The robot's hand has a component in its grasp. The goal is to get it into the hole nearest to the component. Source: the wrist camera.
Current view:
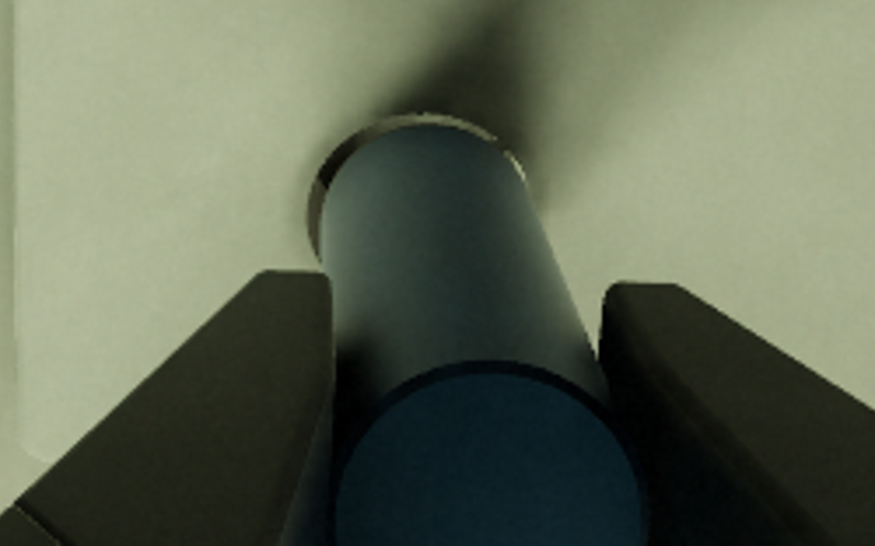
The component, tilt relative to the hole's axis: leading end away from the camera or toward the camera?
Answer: away
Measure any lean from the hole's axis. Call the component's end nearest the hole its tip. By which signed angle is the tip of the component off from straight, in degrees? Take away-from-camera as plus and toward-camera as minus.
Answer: +14°
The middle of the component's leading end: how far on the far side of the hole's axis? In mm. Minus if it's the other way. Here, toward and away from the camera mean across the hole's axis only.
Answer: -2
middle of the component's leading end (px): [427, 226]
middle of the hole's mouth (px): [418, 215]
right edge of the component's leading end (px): [533, 211]
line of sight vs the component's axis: 17°
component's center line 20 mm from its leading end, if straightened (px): [451, 387]
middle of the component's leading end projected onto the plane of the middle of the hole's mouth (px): [422, 192]
